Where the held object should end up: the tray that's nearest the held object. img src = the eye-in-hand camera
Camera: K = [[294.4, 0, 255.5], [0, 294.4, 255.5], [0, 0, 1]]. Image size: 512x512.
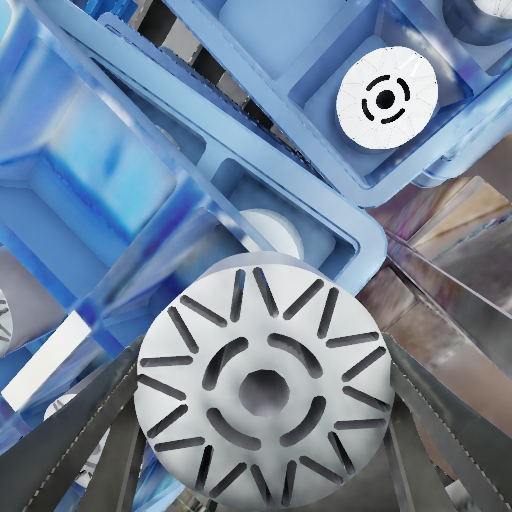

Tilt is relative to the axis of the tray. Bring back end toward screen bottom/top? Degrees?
Toward screen bottom, 6°
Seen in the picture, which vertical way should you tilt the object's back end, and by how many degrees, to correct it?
Down, 6°
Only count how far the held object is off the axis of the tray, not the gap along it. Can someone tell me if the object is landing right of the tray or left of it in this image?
It's landing right of it.
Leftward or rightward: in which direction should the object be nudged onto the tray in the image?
Leftward
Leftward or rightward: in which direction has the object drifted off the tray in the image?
Rightward
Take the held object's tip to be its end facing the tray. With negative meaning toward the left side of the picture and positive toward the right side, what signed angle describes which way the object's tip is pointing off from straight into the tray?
-13°
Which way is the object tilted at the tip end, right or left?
Left
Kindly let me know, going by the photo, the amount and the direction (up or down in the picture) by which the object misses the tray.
Up, 17 mm
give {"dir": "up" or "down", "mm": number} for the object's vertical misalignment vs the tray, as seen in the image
{"dir": "up", "mm": 17}
